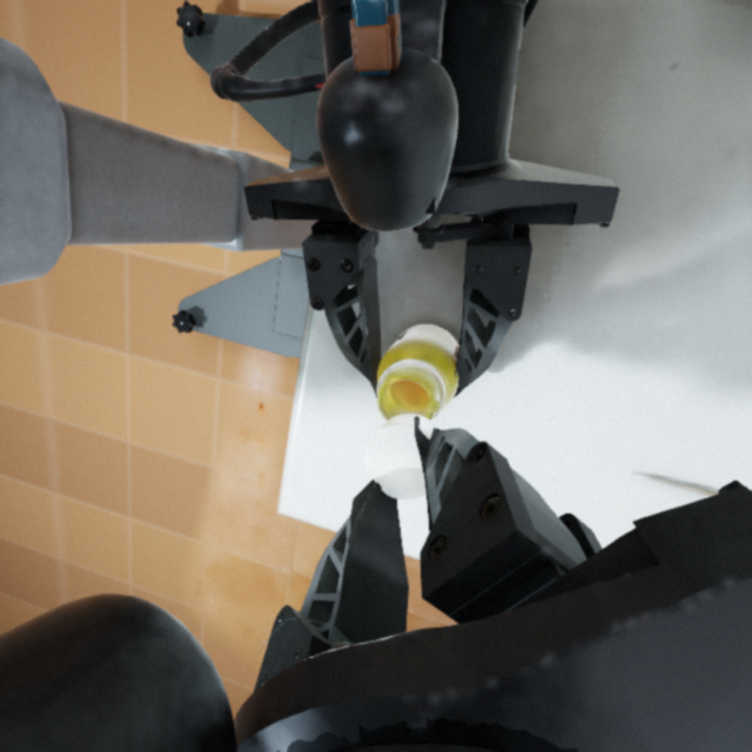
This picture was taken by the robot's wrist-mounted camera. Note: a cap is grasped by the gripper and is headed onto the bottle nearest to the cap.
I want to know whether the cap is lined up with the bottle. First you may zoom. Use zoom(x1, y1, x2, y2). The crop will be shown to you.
zoom(330, 320, 540, 530)
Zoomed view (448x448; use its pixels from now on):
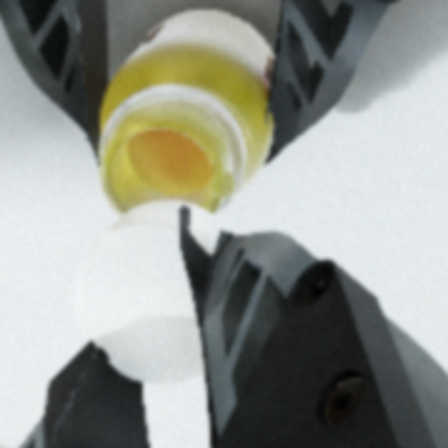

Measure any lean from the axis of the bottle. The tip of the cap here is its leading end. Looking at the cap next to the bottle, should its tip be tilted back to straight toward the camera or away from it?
Its tip should be tilted back toward the camera.

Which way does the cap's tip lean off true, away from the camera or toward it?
Away

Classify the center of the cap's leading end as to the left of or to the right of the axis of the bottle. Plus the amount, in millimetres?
8.1 mm right

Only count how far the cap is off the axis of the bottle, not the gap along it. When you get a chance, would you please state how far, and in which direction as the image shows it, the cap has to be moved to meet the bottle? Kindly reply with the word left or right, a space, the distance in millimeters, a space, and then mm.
left 8.1 mm

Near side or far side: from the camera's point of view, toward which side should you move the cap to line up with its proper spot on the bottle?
Near side

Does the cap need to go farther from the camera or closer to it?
Closer to the camera, by 14.2 mm.

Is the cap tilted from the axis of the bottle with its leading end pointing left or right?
Right

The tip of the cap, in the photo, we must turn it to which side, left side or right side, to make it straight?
left
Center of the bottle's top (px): (165, 181)
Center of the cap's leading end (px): (173, 277)
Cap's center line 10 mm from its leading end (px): (160, 294)
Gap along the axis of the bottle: 10.6 mm
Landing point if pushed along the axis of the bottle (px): (180, 254)
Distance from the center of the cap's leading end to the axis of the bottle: 16.4 mm
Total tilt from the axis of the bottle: 9°
